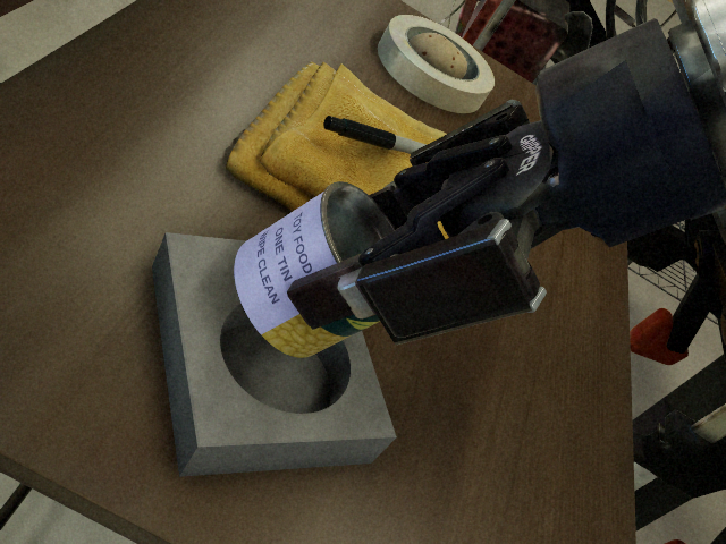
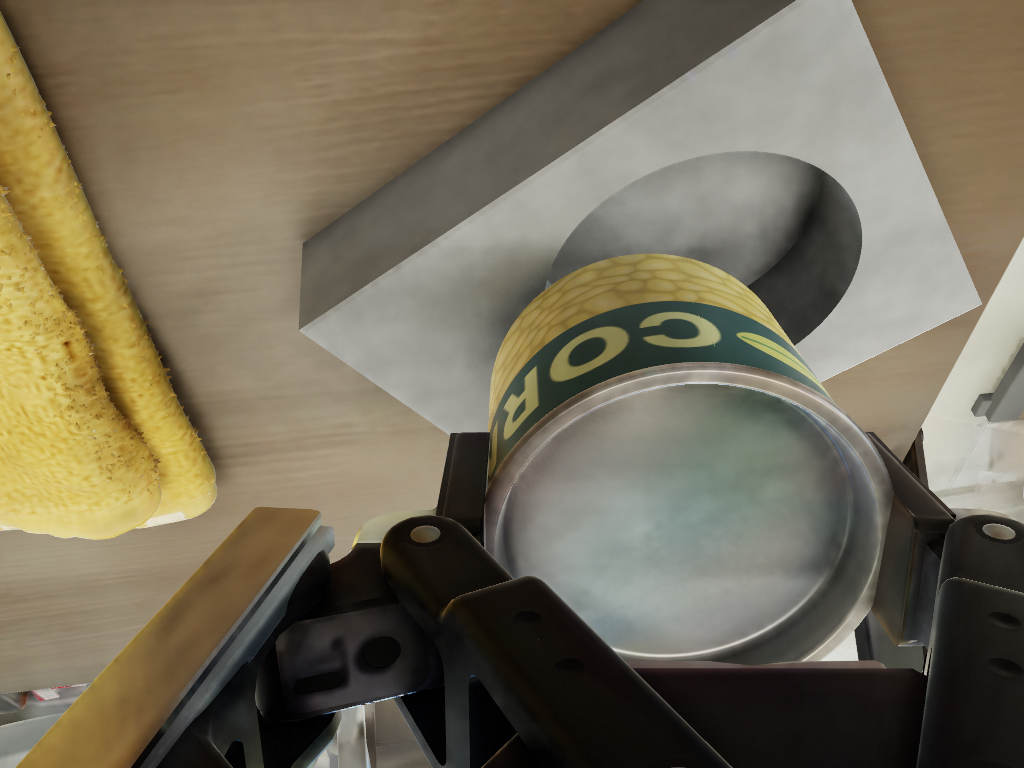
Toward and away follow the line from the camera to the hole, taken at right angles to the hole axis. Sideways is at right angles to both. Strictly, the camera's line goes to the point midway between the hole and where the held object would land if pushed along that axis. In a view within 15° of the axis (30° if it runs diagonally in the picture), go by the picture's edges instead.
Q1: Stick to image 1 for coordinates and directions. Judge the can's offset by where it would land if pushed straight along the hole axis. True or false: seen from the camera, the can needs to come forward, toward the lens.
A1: True
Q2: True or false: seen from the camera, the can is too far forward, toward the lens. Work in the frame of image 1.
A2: False
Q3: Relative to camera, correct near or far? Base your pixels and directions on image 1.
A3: Near
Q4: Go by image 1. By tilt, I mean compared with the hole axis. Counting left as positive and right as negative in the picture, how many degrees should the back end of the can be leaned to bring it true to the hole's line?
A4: 23°
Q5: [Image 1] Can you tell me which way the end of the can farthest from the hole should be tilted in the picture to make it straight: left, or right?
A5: Left
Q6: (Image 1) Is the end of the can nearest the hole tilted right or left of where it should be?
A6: left
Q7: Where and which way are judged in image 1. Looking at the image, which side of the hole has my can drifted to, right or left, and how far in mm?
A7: Left, 16.6 mm
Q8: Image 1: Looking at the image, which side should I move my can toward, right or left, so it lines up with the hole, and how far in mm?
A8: Right, 16.6 mm
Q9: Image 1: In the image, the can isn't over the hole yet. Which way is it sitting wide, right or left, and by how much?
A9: Left, 16.6 mm
